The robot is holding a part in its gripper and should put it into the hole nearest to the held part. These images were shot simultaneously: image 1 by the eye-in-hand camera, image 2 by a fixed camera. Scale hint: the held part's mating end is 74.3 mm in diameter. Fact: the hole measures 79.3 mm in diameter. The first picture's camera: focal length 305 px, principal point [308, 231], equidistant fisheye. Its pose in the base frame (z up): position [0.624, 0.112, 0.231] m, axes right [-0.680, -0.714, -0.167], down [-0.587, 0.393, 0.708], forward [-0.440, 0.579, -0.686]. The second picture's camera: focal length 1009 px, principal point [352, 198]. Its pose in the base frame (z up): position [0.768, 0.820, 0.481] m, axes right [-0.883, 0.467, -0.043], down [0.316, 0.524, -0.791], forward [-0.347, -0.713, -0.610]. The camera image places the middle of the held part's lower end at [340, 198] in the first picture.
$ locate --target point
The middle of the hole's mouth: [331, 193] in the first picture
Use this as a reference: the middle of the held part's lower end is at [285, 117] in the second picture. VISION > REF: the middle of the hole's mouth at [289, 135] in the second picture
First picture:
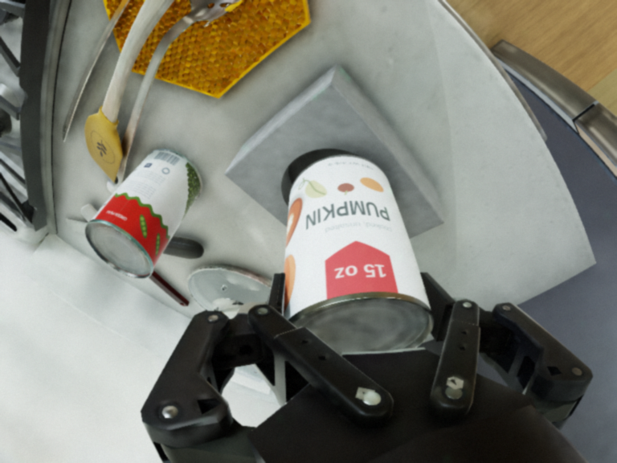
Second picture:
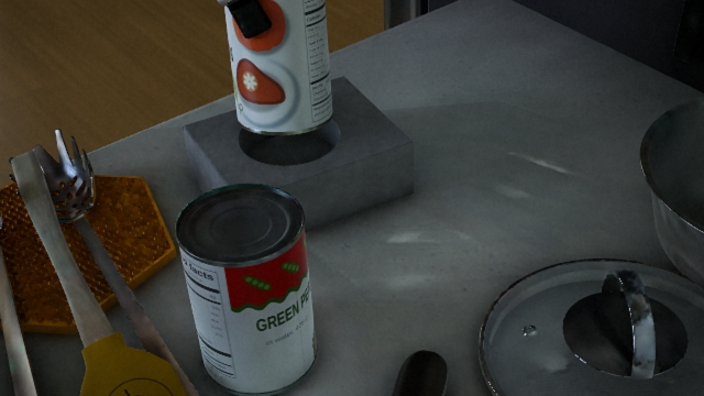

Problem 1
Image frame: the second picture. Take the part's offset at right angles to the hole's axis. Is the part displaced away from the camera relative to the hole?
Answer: Yes
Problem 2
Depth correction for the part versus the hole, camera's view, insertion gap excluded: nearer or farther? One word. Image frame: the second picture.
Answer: nearer
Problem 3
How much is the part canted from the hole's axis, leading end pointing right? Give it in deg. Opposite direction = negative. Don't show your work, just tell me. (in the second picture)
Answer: -1
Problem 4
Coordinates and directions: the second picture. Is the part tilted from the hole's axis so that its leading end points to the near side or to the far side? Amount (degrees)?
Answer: 11° to the near side
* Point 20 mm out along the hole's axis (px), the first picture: [328, 210]
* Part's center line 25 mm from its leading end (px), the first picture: [343, 221]
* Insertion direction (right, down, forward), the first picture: [0.17, -0.71, 0.69]
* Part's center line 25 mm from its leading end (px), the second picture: [282, 87]
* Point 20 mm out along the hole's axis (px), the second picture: [287, 113]
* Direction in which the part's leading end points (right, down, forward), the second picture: [0.05, 0.89, 0.45]
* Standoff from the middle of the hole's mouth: 10.8 mm
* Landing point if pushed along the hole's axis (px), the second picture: [286, 129]
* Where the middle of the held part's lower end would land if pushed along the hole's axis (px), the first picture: [341, 189]
